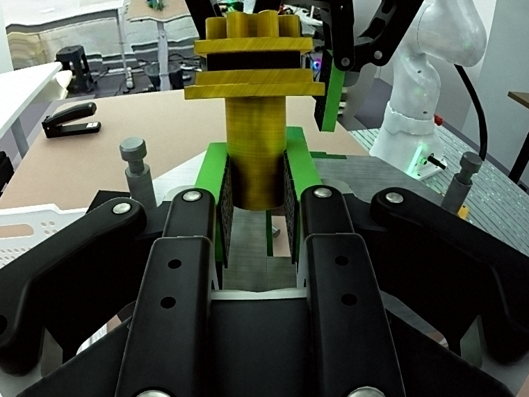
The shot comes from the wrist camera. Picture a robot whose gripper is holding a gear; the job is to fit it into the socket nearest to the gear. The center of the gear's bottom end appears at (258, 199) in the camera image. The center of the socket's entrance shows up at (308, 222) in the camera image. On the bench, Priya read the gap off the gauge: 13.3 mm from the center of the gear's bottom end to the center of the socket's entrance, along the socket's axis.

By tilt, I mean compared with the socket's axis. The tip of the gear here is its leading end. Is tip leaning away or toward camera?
toward

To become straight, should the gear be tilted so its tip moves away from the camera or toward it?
It should be tilted so its tip moves away from the camera.

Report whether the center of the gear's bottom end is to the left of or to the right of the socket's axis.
left

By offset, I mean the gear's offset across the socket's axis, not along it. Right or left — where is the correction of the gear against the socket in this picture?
Right

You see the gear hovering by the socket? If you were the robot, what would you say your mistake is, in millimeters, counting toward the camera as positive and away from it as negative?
+4.4 mm

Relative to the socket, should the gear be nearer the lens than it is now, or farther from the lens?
Farther
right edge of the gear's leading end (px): (286, 200)
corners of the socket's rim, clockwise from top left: (265, 194), (340, 196), (358, 255), (266, 255)
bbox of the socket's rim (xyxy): [265, 194, 358, 255]
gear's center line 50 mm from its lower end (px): (254, 68)
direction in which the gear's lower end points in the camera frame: [0.03, 0.96, 0.26]
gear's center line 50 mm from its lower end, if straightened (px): (265, 75)
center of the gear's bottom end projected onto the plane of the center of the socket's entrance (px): (256, 223)
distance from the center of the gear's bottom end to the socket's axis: 22.2 mm
